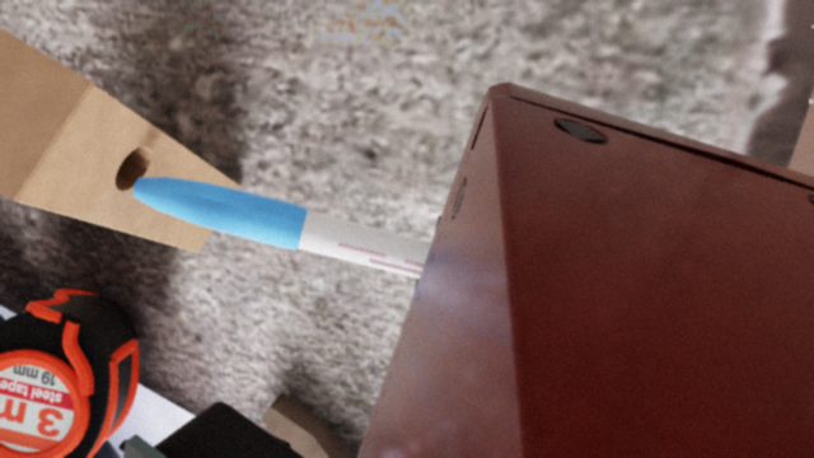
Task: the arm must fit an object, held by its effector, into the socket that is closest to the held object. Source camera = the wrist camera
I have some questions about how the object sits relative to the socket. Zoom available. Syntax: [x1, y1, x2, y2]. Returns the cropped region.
[30, 100, 260, 330]
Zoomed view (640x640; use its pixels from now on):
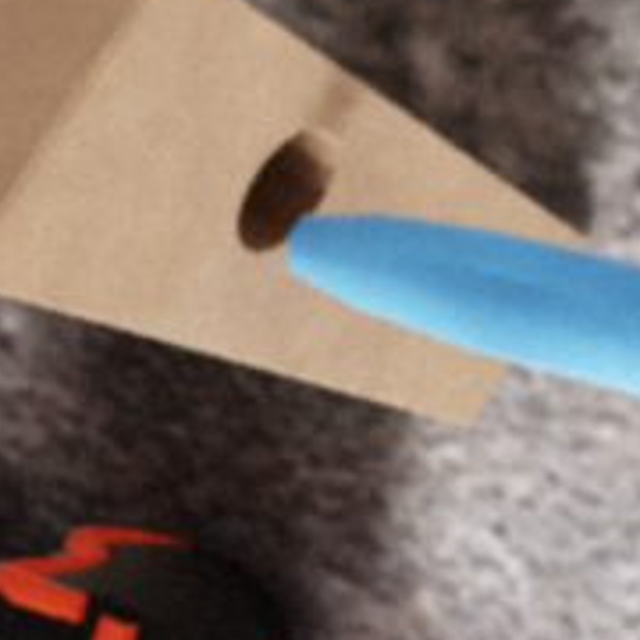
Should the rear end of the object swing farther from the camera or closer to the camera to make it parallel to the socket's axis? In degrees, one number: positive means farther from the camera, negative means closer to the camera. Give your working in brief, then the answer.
If it were straight, the object would be seen about 64° from end-on
It's seen about 75° from end-on
Its rear end leans 75 - 64 = 11° farther from the camera, so its leading end points closer to the camera
Answer: -11
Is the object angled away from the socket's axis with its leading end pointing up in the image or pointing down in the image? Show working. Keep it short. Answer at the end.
Leading end at (286, 239)
30 mm back along its center line: (583, 315)
If it were straight, that would be at (535, 390)
The difference has a component of 89.7 px up in the image
At about 10.05 px/mm, that's 89.7 / 10.05 = 8.9 mm
Its rear end leans asin(8.9 / 30) = 17° that way, so its leading end points down in the image
Answer: down
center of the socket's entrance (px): (288, 190)
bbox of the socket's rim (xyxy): [237, 127, 337, 252]
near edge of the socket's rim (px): (258, 170)
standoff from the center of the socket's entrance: 3.3 mm
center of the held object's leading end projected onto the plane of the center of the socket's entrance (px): (260, 223)
